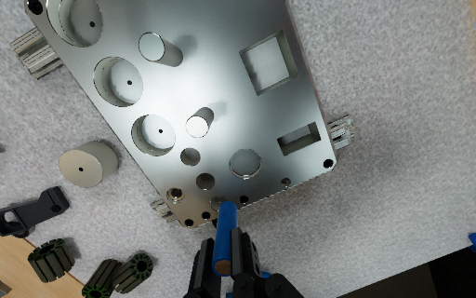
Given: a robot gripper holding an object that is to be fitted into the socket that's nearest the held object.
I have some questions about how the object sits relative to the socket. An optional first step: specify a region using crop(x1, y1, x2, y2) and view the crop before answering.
crop(190, 170, 290, 270)
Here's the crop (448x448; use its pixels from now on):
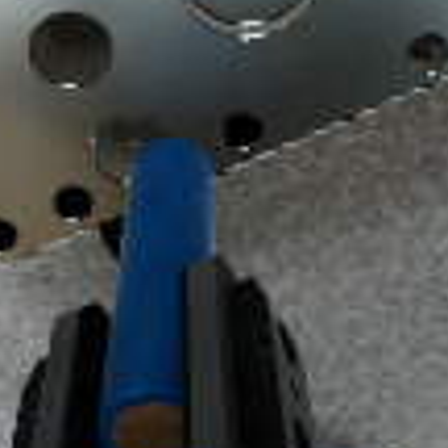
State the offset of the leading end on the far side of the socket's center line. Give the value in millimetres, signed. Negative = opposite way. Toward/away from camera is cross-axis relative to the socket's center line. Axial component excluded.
-3.7
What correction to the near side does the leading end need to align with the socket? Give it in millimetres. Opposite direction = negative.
-3.7
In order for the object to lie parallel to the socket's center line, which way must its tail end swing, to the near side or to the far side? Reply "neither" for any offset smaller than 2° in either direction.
neither
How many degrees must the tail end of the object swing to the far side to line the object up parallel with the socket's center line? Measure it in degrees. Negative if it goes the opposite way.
0
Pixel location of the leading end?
(171, 170)
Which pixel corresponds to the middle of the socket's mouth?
(131, 150)
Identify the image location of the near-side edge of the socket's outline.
(133, 116)
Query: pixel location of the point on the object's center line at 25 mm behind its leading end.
(167, 252)
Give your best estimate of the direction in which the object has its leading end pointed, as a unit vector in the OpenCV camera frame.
[-0.01, -0.34, 0.94]
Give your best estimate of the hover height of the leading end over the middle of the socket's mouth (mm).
11.6 mm
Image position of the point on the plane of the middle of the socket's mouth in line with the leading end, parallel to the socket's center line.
(172, 139)
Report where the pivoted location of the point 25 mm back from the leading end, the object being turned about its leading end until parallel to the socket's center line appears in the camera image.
(168, 252)
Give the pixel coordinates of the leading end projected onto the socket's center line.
(128, 182)
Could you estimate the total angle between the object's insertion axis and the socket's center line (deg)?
1°
